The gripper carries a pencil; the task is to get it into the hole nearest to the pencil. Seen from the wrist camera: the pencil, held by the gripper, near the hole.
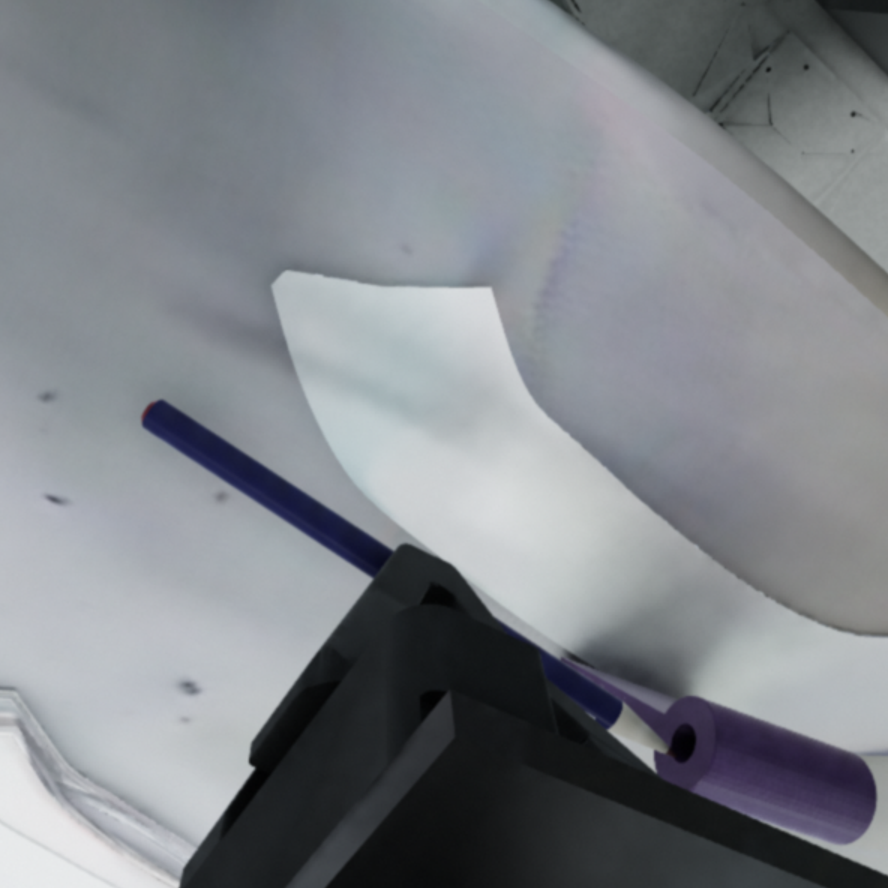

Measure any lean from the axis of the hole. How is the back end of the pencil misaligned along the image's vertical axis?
Tilted up
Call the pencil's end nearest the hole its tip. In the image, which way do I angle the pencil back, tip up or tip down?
Tip up
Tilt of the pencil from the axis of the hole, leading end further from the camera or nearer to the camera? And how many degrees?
nearer, 9°
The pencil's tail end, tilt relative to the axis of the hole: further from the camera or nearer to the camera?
further
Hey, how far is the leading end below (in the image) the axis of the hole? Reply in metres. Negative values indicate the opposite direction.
0.003
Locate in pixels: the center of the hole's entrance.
(683, 743)
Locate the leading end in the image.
(676, 756)
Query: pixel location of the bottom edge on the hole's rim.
(678, 762)
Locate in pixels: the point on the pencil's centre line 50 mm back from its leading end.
(493, 636)
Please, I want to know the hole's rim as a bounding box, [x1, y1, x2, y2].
[671, 723, 695, 763]
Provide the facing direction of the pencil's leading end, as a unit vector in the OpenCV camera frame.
[0.83, 0.55, 0.05]
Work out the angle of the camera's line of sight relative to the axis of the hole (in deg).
54°
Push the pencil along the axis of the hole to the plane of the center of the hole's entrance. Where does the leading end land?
(678, 757)
